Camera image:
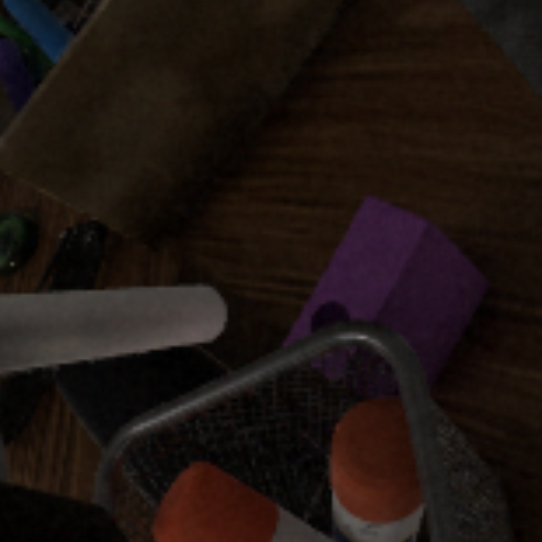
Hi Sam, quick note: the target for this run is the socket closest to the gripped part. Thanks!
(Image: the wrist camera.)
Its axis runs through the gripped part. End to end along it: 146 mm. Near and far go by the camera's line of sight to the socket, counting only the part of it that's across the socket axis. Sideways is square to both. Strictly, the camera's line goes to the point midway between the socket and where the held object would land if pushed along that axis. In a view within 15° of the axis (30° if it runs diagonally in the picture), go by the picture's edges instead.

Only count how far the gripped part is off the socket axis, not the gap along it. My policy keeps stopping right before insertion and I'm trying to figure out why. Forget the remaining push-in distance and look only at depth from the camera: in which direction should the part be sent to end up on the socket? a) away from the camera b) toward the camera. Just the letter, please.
a
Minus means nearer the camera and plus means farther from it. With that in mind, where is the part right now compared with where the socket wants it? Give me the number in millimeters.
-15 mm
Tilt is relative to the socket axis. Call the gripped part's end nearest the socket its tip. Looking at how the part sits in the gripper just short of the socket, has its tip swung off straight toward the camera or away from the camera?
Its tip has swung 13.6° away from the camera.
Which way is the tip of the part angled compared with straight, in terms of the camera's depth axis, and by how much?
Away from the camera, 13.6°
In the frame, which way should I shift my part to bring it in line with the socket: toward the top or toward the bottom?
top
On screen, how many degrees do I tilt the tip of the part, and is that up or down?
18.3°, down
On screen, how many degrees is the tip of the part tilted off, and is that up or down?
18.3°, up
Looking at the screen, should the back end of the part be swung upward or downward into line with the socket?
upward
